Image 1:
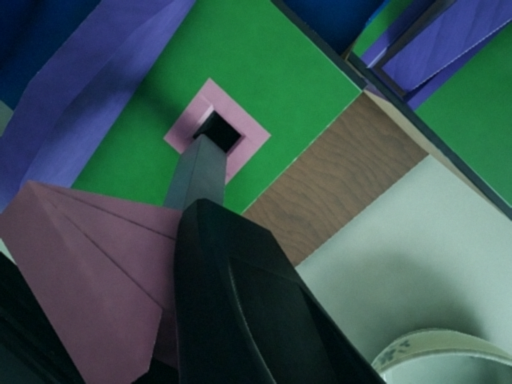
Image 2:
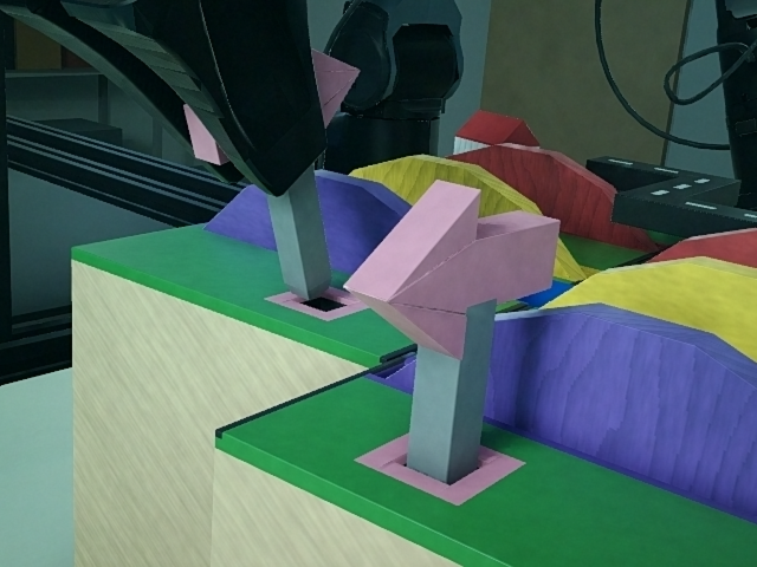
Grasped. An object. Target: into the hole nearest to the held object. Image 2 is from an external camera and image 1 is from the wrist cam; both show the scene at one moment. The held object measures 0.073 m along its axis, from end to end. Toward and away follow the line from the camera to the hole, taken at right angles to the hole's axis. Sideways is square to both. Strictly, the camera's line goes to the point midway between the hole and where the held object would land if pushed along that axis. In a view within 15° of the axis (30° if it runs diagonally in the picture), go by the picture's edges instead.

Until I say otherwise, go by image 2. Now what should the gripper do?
Swing the object's rear end 12 deg right and 14 deg farther from the camera, pivoting on its leading end. Roll it 5 deg counterclockwise, as seen from its rear end. Shift the object 3.9 mm right and 2.8 mm closer to the camera. Then push it straight in.
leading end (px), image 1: [204, 150]
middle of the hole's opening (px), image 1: [215, 136]
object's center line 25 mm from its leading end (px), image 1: [195, 194]
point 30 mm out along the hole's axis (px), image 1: [173, 161]
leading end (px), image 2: [310, 291]
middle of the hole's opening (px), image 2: [323, 301]
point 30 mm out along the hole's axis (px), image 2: [330, 196]
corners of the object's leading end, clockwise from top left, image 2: [289, 294], [311, 280], [331, 288], [309, 302]
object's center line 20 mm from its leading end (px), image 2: [298, 229]
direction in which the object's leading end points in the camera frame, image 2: [0.13, 0.85, 0.51]
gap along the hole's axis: 1.7 mm
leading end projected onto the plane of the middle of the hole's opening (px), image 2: [310, 297]
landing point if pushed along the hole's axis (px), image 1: [206, 149]

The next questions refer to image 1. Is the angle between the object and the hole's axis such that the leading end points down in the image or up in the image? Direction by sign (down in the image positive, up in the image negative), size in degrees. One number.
-17

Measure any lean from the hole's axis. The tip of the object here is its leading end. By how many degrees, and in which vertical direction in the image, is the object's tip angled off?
17° up
